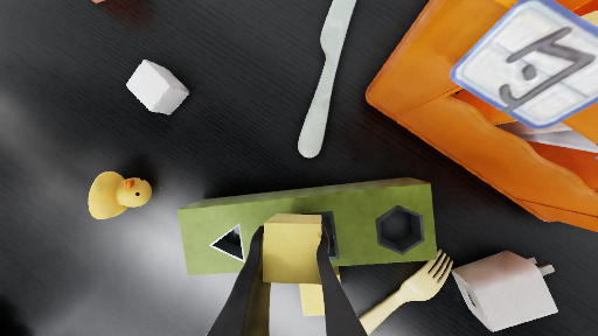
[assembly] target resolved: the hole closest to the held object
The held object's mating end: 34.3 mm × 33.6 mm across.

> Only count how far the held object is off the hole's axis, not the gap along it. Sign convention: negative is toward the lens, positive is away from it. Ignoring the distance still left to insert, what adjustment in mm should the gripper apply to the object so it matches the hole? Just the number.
4.0

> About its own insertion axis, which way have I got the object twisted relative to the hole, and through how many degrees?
Clockwise, through 7.2 degrees.

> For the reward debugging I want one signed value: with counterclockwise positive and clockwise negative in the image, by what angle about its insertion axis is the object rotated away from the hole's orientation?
-7.2°

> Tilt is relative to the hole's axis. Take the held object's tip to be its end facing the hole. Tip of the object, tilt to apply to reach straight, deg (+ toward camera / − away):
8.5°

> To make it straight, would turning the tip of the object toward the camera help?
Yes

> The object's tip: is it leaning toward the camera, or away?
away

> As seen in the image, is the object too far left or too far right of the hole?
Too far left

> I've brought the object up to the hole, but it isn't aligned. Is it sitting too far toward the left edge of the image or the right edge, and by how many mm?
The left edge, 9.5 mm

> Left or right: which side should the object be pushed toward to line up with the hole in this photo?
right
